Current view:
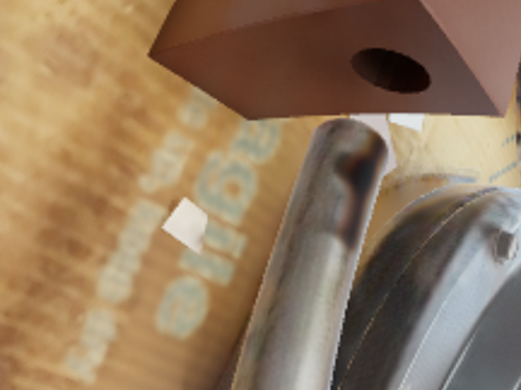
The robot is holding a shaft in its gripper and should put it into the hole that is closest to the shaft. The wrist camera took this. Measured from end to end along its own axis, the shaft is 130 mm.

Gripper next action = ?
Tilt the shaft's tail end 4 degrees left and 16 degrees away from the camera, pivoting on its leading end. Shift the shaft 2.6 mm right and 0.5 mm away from the camera. Then slide it straight in.
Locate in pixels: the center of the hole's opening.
[390, 71]
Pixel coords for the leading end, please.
[351, 135]
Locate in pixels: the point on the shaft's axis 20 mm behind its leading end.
[328, 228]
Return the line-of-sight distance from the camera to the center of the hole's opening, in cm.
11.0 cm
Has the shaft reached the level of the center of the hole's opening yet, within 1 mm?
No
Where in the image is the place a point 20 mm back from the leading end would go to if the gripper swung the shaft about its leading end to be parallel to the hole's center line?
[315, 236]
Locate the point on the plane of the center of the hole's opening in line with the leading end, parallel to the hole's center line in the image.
[377, 65]
